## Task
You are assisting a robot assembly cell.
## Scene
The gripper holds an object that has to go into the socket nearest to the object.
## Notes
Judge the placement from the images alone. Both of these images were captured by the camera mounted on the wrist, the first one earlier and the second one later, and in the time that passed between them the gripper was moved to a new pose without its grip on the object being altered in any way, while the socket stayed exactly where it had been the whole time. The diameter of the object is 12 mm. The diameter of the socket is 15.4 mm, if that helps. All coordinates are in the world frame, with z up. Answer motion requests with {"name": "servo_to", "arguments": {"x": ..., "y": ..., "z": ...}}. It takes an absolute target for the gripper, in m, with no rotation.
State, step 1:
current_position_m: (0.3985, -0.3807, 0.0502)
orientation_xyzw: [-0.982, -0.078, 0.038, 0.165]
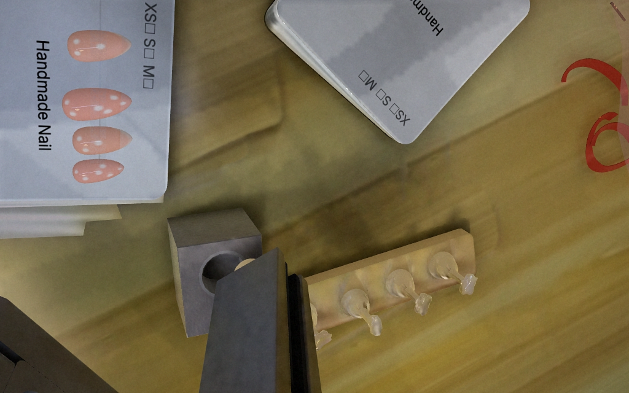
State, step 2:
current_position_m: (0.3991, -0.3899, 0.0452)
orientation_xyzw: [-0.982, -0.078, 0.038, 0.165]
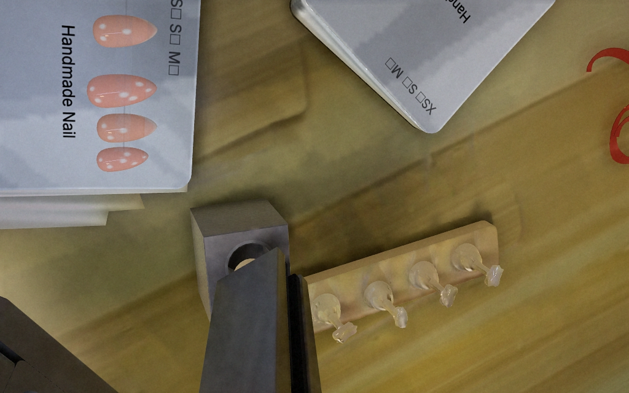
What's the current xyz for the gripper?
(0.3991, -0.3899, 0.0452)
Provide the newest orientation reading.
[-0.982, -0.078, 0.038, 0.165]
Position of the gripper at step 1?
(0.3985, -0.3807, 0.0502)
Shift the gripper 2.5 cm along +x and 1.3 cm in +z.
{"name": "servo_to", "arguments": {"x": 0.4241, "y": -0.3899, "z": 0.0582}}
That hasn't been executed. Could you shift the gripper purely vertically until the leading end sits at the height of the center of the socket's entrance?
{"name": "servo_to", "arguments": {"x": 0.3991, "y": -0.3899, "z": 0.0405}}
